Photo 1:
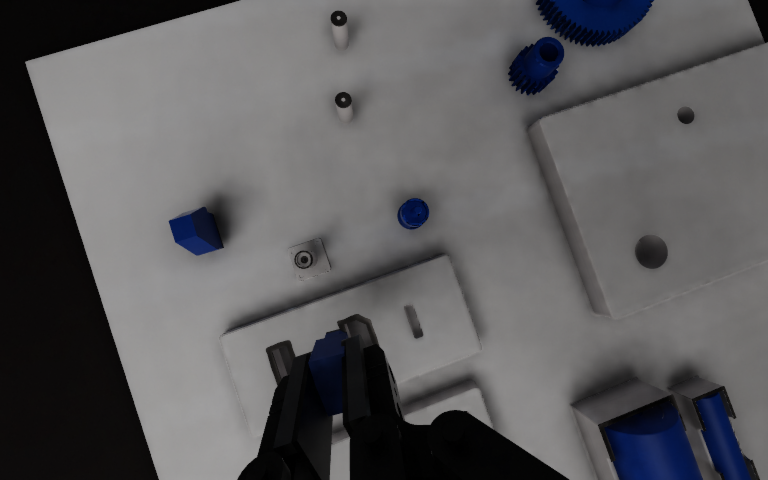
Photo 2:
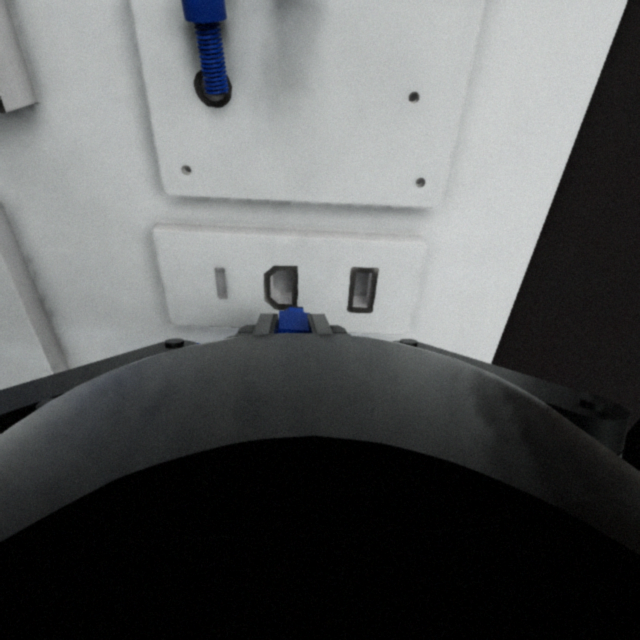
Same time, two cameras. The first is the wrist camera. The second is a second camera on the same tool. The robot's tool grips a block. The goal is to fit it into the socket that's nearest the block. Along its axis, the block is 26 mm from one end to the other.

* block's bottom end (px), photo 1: (340, 348)
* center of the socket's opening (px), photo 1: (360, 339)
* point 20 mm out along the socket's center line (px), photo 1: (359, 351)
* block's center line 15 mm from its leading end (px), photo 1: (337, 367)
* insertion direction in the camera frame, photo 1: [-0.06, 0.05, 1.00]
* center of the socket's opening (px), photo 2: (281, 288)
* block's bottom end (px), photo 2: (292, 323)
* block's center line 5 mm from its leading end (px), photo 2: (292, 329)
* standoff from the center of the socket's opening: 21.0 mm
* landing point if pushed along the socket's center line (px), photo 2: (295, 296)
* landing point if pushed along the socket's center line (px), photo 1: (344, 335)

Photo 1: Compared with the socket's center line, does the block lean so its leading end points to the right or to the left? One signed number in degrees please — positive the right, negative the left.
0

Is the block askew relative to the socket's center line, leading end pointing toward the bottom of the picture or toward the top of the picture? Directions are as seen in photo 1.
up

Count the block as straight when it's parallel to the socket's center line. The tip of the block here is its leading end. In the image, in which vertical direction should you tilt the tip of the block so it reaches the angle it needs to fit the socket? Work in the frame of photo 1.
Down

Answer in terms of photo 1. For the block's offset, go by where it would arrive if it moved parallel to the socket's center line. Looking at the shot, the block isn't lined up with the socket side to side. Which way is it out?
Left

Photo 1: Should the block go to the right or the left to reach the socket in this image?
The right

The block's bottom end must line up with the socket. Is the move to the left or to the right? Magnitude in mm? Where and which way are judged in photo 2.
6.9 mm left
